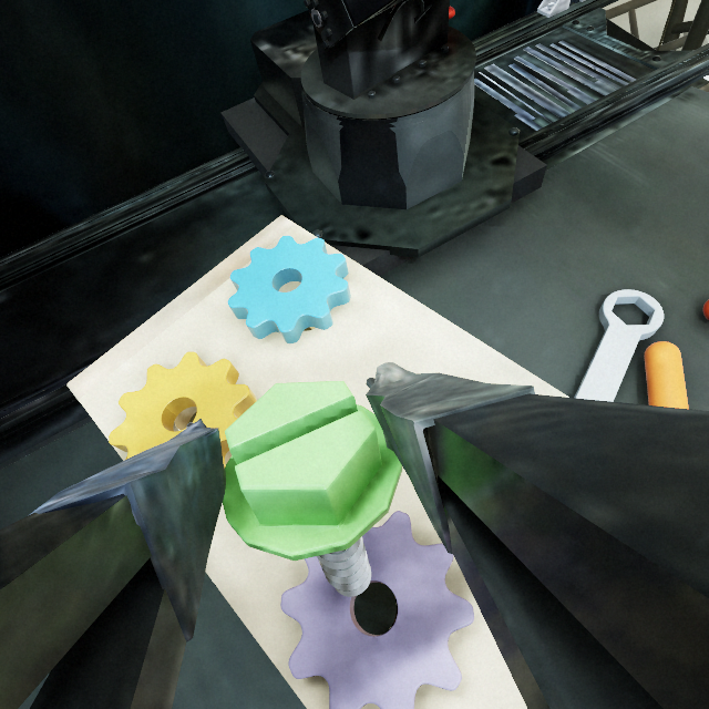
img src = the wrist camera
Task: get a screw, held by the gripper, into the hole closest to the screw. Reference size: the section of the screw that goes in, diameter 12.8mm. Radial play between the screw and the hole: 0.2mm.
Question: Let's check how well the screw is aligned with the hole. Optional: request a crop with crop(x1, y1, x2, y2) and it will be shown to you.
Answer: crop(260, 480, 480, 700)
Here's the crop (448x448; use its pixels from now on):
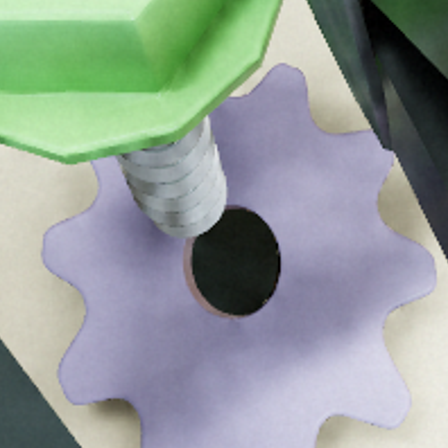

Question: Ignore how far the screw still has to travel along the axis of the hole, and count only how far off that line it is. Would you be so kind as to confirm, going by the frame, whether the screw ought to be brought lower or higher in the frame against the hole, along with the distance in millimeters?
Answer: Lower, 7.4 mm

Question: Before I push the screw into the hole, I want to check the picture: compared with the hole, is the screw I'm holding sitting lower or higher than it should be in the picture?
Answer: higher
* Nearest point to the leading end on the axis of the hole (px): [221, 259]
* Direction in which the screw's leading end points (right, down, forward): [0.14, 0.75, 0.64]
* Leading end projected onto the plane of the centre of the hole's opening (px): [198, 199]
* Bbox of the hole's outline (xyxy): [182, 205, 280, 318]
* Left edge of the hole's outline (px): [182, 260]
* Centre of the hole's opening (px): [231, 260]
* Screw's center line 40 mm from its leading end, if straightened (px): [123, 163]
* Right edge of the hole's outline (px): [280, 260]

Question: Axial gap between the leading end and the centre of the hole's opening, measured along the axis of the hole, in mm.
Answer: Unclear from nearly end-on: roughly 6 to 21 mm. A side view would help.

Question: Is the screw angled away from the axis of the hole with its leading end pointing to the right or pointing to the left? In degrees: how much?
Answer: Right, 1°

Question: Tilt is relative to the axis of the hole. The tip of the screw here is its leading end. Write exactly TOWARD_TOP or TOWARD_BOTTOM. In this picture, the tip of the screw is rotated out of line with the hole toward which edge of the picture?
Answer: TOWARD_BOTTOM
